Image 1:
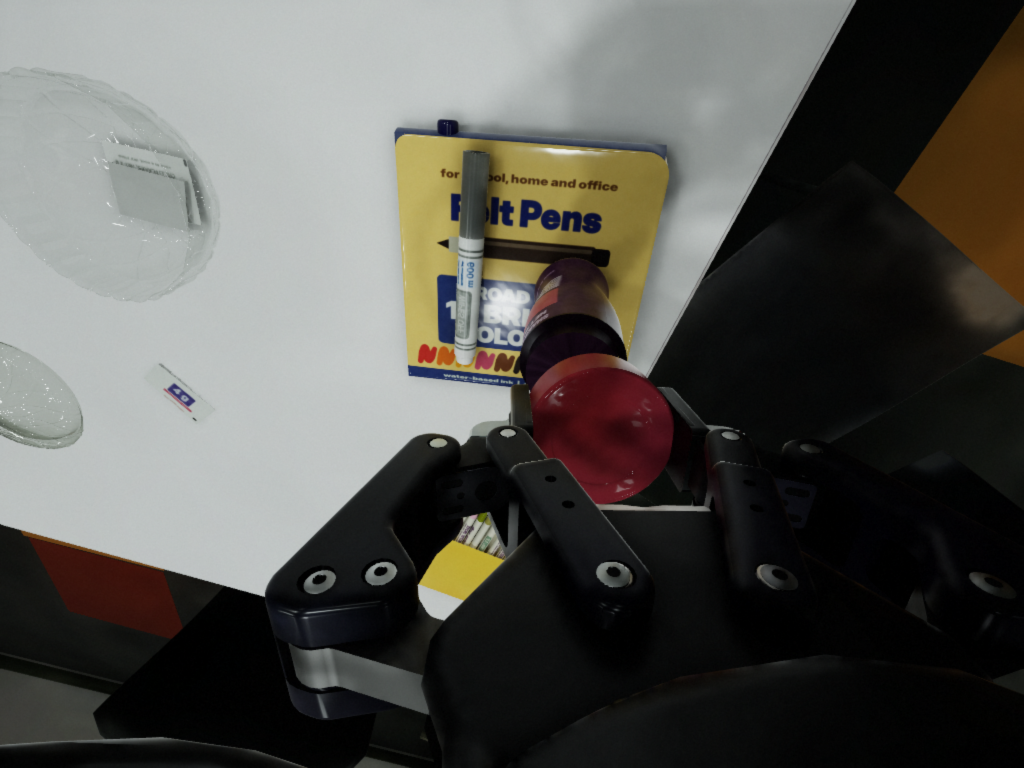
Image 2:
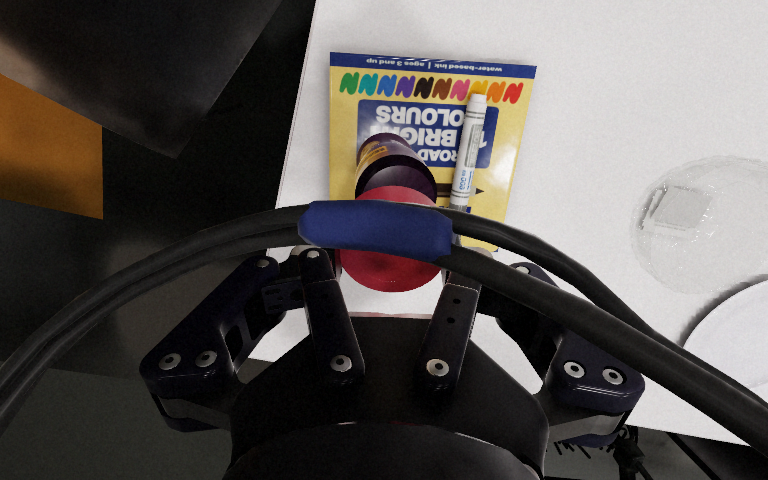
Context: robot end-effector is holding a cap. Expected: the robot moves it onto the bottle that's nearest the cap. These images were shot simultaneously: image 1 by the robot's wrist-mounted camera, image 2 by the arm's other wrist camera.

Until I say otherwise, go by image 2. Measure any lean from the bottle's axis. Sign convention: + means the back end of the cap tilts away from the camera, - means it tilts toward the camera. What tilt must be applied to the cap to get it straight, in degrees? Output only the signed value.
-13

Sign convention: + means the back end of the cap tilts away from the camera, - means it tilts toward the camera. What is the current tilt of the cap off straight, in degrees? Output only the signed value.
+13

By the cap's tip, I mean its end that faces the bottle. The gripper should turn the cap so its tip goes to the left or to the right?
So the tip goes to the left.

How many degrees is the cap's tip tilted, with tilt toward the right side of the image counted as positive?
9°

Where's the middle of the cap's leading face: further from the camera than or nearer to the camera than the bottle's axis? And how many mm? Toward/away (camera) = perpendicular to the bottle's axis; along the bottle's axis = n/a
Further, 0.8 mm
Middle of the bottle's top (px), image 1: (572, 375)
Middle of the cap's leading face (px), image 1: (590, 418)
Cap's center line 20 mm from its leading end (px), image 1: (600, 440)
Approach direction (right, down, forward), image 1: [0.11, -0.52, 0.85]
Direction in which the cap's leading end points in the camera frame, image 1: [0.01, -0.29, 0.96]
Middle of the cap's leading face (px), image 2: (392, 229)
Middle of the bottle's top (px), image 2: (398, 201)
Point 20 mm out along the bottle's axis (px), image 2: (402, 213)
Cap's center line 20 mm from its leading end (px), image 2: (392, 255)
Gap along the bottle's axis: 34.9 mm
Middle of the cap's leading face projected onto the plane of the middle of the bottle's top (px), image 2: (387, 206)
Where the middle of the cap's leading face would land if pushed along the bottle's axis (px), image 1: (587, 371)
